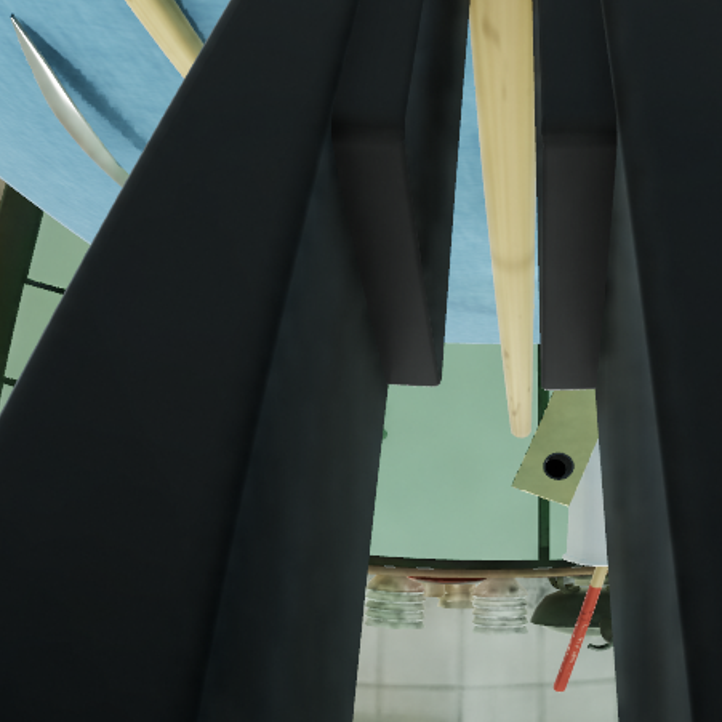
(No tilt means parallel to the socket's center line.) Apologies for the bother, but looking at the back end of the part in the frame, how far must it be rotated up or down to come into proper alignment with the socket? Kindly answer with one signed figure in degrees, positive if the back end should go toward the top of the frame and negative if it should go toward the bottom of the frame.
-16°
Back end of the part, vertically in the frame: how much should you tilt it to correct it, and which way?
16°, down
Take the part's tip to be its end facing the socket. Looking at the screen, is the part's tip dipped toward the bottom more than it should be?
Yes
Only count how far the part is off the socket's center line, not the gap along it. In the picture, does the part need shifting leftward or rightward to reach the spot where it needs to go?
It needs shifting rightward.
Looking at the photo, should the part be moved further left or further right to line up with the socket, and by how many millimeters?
Further right, 8.0 mm
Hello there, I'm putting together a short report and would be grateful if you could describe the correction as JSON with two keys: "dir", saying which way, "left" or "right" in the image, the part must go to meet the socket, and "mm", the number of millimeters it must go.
{"dir": "right", "mm": 8.0}
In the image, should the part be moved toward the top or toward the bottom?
Bottom
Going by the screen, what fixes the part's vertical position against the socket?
Bring it lower
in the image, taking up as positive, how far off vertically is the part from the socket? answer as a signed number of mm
+7.1 mm
